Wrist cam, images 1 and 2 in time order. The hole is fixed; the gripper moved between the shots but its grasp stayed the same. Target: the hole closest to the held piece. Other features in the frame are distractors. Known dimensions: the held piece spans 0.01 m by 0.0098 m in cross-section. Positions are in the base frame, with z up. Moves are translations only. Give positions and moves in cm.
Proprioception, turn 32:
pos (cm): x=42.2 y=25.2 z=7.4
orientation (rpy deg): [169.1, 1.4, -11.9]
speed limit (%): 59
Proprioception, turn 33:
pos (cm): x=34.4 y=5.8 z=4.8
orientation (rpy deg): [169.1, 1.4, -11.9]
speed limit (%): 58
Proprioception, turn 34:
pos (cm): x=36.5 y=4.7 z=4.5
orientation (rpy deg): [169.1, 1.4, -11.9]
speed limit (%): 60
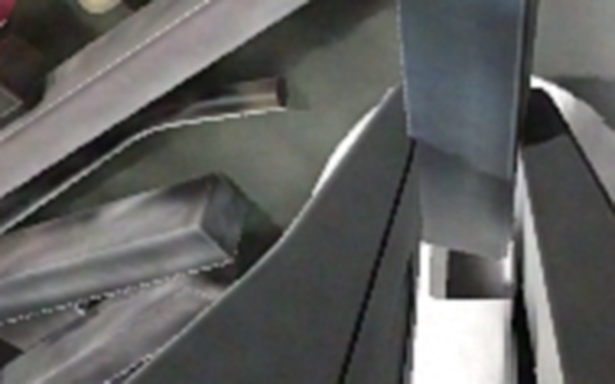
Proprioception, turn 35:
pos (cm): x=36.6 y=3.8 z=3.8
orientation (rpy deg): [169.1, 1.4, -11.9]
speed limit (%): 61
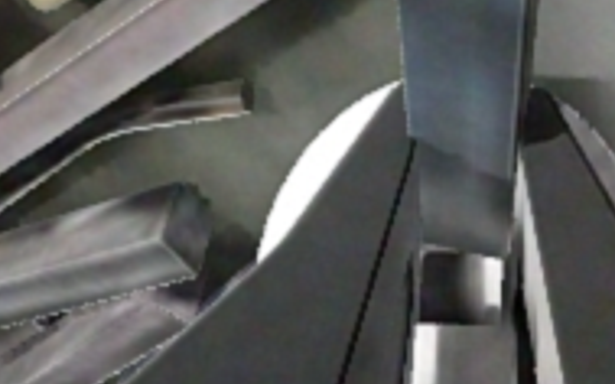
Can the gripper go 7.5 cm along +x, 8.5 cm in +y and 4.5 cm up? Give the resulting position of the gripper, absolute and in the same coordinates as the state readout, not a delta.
x=44.1 y=12.3 z=8.3
